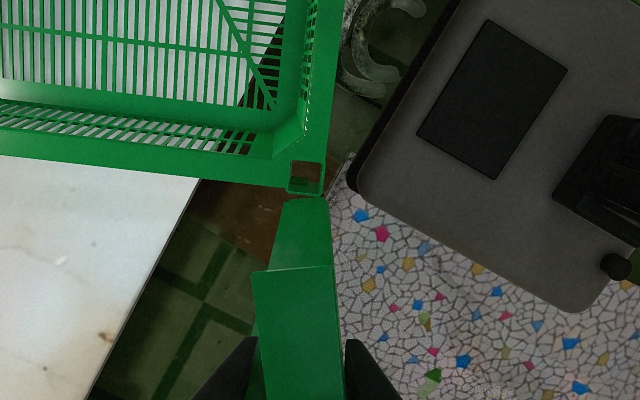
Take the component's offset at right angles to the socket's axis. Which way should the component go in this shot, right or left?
It should go left.

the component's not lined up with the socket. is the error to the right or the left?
to the right

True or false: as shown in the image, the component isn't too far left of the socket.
True

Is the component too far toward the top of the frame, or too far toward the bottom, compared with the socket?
Too far toward the bottom

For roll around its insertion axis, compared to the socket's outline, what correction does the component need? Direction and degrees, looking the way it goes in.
Clockwise 12°

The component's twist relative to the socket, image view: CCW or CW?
CCW

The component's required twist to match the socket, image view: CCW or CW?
CW

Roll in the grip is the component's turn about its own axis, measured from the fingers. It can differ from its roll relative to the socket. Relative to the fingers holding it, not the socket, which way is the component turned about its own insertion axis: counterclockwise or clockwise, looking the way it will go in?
Counterclockwise

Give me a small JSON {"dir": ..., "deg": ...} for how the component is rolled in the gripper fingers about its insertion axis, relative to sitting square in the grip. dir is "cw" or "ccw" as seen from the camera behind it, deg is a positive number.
{"dir": "ccw", "deg": 7}

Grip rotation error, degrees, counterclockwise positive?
+7°
